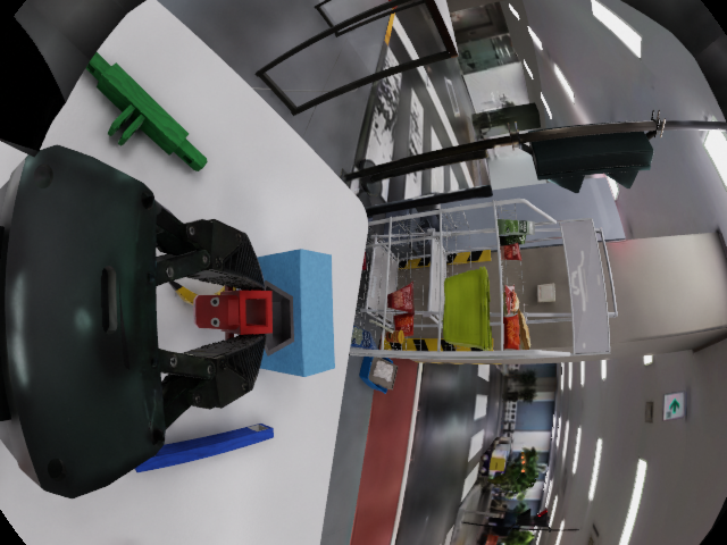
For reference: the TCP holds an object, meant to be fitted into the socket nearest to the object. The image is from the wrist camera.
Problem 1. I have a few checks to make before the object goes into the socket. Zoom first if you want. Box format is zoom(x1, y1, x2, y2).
zoom(160, 220, 350, 410)
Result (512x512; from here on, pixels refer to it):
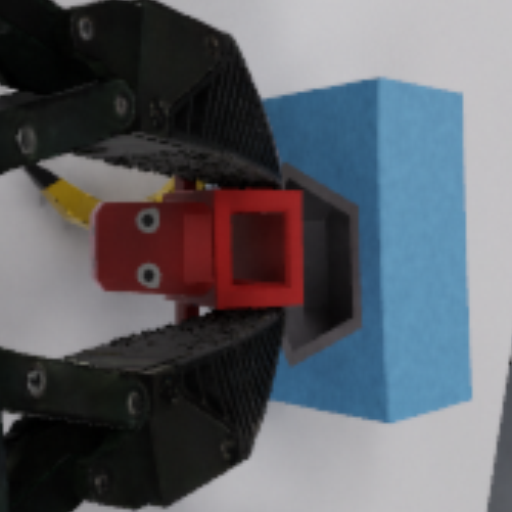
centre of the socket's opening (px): [310, 265]
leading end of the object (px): [270, 246]
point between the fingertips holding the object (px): [265, 245]
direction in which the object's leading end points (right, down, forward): [0.66, 0.06, 0.75]
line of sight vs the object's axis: 61.3 degrees
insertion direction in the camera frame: [0.52, 0.08, 0.85]
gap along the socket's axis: 23.7 mm
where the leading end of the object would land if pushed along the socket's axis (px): [334, 245]
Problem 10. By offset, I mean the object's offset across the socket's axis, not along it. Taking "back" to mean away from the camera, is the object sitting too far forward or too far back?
too far forward
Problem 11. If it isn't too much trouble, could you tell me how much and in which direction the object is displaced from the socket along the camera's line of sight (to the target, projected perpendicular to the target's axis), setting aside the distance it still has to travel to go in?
11.0 mm toward the camera
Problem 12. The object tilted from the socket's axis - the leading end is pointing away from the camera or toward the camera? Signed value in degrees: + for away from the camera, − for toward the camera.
-10.2
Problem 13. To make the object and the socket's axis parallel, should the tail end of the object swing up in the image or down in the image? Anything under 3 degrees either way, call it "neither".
neither
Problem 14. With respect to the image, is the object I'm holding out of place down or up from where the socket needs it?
up
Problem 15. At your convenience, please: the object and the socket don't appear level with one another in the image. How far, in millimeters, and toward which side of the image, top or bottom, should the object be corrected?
Toward the bottom, 5.5 mm
